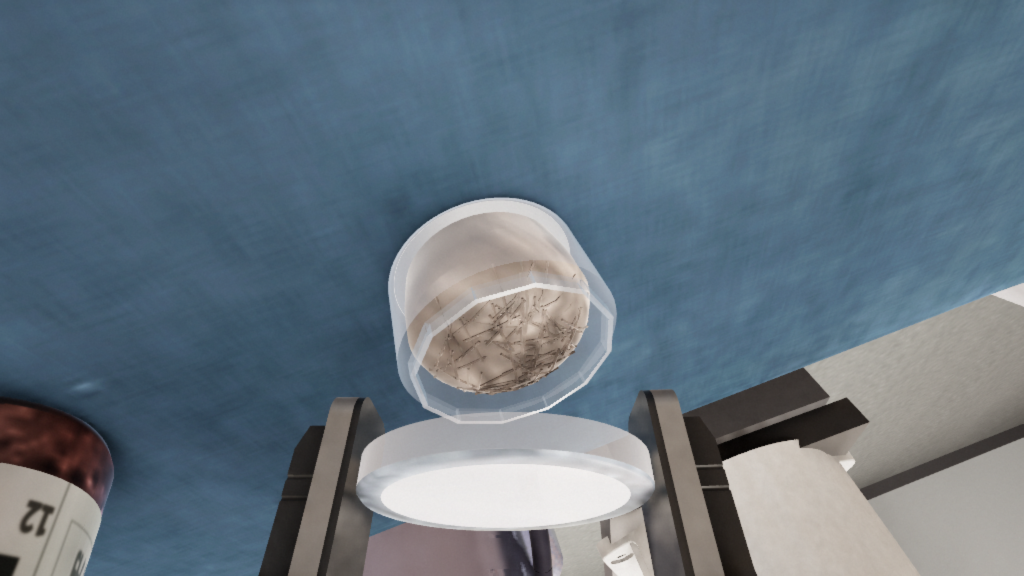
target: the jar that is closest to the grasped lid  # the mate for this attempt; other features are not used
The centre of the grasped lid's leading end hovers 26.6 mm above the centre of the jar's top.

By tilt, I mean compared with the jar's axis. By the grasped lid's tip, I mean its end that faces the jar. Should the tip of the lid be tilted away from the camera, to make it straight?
Yes
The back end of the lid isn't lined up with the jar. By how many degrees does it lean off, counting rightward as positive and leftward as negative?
-17°
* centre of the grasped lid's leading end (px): (505, 467)
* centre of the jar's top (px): (517, 362)
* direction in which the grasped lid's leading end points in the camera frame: [-0.01, -0.80, 0.60]
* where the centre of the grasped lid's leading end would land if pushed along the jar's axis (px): (478, 373)
